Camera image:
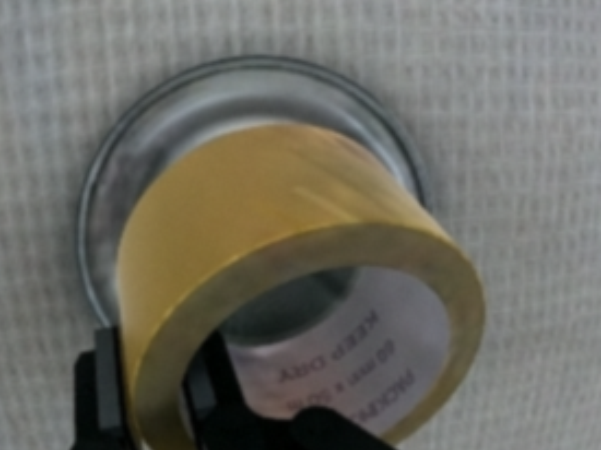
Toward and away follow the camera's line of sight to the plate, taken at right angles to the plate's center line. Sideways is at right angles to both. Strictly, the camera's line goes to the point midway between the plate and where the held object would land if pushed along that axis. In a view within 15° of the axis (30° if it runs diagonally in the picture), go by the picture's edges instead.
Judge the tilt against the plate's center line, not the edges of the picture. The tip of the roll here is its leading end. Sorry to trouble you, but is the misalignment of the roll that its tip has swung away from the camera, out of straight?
No
